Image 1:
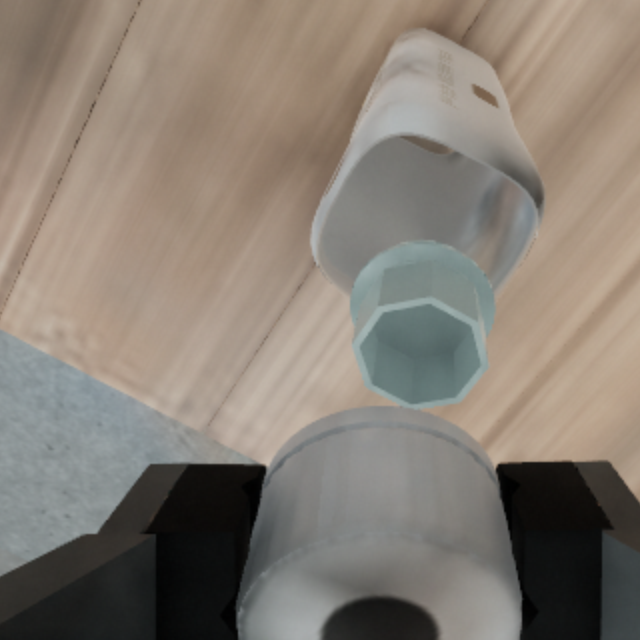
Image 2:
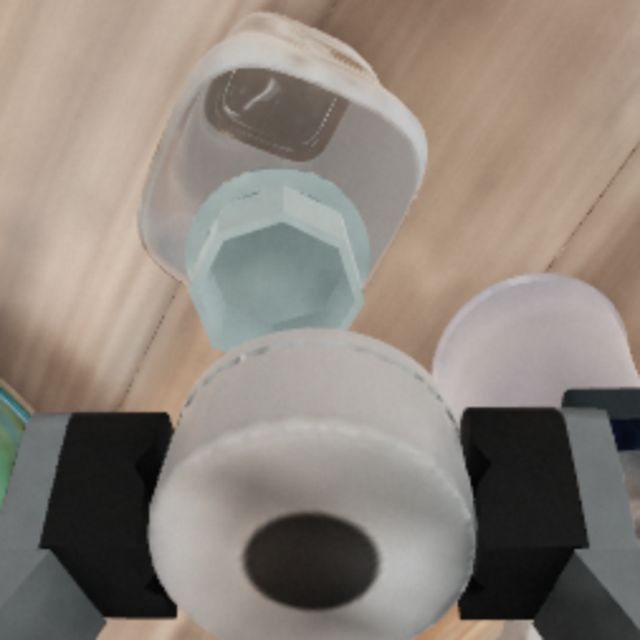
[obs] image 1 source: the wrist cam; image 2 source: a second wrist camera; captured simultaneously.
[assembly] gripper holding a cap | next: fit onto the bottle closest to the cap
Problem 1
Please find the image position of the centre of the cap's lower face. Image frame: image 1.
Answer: (381, 496)
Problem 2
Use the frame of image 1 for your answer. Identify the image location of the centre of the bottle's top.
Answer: (420, 356)
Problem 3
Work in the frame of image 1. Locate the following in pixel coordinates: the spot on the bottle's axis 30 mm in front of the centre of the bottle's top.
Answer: (415, 490)
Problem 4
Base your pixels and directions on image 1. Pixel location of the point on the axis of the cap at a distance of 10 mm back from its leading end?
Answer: (380, 569)
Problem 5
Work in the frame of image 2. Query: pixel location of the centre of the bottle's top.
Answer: (276, 295)
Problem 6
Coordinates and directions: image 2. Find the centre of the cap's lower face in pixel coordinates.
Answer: (317, 453)
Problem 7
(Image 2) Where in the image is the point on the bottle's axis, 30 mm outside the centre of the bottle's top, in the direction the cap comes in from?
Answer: (275, 406)
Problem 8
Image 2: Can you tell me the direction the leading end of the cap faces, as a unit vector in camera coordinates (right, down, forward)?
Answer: [0.02, -0.60, 0.80]
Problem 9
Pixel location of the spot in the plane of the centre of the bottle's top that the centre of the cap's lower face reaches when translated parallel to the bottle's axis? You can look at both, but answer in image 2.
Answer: (308, 315)
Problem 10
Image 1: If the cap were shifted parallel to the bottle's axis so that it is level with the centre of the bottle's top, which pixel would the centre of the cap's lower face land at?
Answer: (396, 339)
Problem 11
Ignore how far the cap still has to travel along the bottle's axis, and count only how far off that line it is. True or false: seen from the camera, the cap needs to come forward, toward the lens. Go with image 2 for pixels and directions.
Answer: True
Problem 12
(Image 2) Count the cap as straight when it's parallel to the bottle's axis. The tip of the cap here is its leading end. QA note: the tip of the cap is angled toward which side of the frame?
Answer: Right
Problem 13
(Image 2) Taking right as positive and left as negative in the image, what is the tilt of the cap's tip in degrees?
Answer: 4°
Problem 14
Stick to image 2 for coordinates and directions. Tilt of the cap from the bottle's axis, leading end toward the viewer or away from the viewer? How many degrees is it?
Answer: Away, 1°
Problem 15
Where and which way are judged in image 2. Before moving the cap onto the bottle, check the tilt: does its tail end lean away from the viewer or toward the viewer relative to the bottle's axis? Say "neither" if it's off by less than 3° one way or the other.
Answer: neither
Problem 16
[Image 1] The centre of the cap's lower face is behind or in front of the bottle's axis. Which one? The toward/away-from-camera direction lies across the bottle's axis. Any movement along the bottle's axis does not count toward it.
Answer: In front
